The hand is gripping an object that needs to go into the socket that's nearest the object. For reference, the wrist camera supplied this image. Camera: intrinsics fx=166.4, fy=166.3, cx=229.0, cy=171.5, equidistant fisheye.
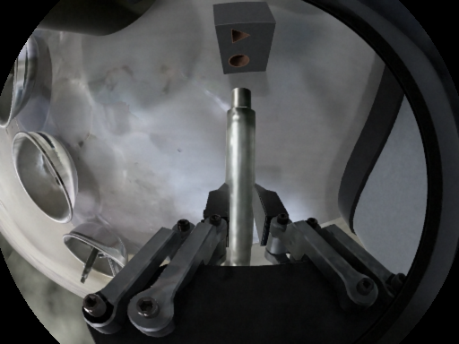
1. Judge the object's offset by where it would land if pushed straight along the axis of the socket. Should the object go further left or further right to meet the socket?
right

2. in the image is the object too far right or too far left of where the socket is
too far left

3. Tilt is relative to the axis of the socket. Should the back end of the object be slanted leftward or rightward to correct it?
It should be slanted rightward.

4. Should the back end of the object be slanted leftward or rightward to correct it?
It should be slanted rightward.
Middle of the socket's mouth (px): [238, 60]
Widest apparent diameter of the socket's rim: 19 px
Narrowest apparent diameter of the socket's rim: 11 px
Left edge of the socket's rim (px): [229, 62]
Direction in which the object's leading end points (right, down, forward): [0.02, -1.00, 0.03]
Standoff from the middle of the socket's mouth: 35 mm
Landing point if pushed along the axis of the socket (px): [236, 61]
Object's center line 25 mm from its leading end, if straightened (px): [244, 119]
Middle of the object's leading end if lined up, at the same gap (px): [243, 92]
